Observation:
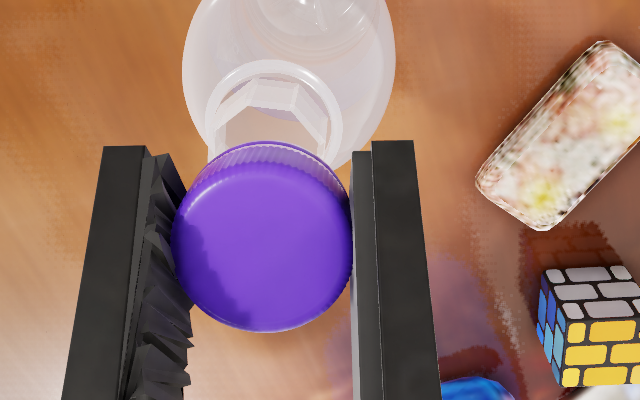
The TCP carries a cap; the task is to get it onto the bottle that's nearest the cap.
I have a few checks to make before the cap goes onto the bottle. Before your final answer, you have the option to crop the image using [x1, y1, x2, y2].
[110, 0, 440, 330]
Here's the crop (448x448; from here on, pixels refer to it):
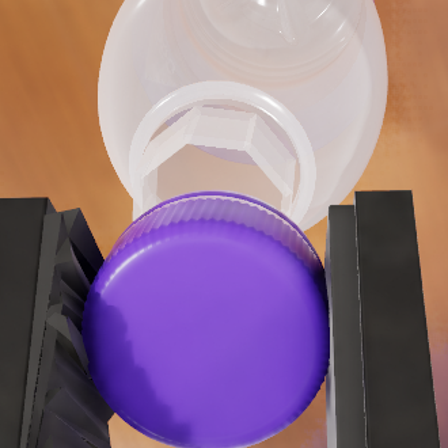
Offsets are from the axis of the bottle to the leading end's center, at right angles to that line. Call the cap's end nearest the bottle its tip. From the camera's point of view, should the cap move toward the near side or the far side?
Toward the near side.
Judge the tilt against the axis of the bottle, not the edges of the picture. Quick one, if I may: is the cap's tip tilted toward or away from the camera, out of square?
Away
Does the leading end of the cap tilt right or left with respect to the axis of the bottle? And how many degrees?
0 degrees
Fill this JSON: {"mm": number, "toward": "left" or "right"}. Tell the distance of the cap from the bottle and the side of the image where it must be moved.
{"mm": 3, "toward": "left"}
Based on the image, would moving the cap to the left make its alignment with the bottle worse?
No
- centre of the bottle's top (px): (211, 212)
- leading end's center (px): (216, 296)
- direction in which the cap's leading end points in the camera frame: [-0.01, -0.33, 0.95]
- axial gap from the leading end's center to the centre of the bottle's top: 15 mm
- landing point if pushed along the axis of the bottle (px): (227, 246)
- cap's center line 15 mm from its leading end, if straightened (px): (202, 359)
